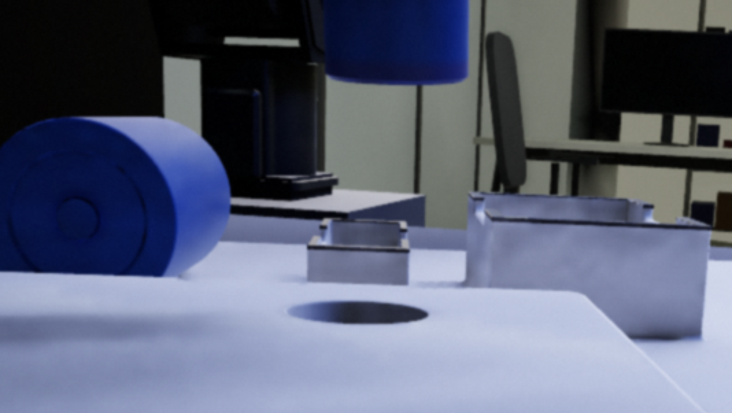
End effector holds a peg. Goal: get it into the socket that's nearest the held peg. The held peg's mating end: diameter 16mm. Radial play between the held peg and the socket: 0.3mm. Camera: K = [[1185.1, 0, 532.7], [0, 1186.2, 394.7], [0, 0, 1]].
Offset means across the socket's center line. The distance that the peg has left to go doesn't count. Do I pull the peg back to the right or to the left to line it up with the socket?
left
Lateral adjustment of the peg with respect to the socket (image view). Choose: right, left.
Left
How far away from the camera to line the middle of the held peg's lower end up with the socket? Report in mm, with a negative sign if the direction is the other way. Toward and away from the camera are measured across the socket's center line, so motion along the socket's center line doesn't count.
3.8
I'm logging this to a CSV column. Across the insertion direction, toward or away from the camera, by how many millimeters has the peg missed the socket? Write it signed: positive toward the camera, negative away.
3.8
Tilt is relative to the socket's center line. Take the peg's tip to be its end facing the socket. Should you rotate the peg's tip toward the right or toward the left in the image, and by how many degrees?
Toward the left, 2°
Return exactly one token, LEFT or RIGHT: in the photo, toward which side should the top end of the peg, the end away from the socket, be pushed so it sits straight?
RIGHT
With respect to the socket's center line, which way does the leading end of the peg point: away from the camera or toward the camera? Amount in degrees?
away, 6 degrees
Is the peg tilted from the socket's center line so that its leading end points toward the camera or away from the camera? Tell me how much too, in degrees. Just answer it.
away, 6 degrees
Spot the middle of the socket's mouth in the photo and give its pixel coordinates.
(357, 311)
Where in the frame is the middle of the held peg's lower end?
(397, 78)
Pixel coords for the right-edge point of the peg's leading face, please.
(468, 80)
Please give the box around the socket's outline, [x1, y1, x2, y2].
[286, 300, 427, 323]
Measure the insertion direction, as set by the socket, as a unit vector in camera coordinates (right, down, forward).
[-0.05, 0.97, 0.23]
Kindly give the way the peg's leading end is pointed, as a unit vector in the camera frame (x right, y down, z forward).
[-0.03, 0.94, 0.34]
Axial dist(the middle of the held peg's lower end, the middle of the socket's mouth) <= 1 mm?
no
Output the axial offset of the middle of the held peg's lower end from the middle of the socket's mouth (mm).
27.2 mm
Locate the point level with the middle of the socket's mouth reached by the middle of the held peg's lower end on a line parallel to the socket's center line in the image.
(391, 317)
